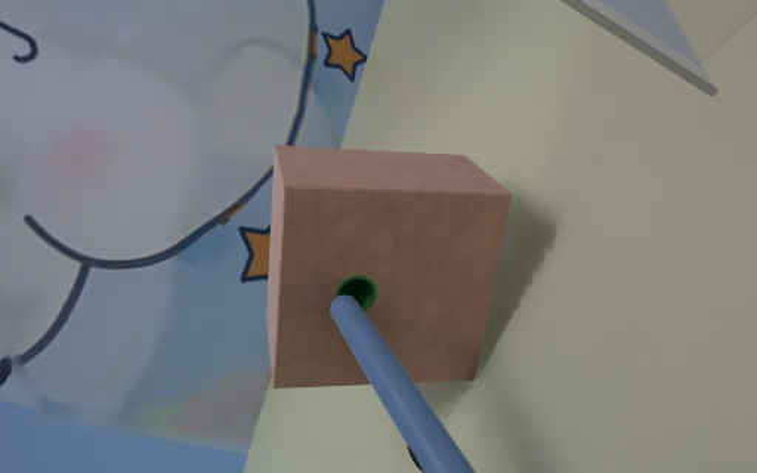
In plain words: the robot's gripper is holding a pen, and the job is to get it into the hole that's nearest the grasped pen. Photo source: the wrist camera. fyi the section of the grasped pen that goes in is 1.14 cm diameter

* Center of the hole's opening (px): (356,294)
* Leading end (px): (340,303)
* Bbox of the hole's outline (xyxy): [338, 278, 374, 310]
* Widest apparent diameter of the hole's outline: 36 px
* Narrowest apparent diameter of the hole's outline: 31 px
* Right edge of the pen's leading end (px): (352,297)
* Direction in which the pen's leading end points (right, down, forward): [-0.45, -0.56, 0.69]
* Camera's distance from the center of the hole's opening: 23.2 cm
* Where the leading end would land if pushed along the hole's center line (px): (336,289)

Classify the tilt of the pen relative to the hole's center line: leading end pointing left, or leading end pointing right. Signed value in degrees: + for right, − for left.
-11

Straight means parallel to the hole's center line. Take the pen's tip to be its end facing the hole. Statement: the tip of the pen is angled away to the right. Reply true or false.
false

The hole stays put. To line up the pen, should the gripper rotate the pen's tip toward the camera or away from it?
Rotate the tip 18° away from the camera.

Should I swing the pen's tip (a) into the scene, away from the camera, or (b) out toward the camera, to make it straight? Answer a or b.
a

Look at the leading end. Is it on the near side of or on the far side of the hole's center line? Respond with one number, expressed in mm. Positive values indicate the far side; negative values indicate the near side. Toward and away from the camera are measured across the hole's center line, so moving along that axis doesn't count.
-4.9

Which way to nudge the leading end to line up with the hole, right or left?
Right

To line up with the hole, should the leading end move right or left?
Right
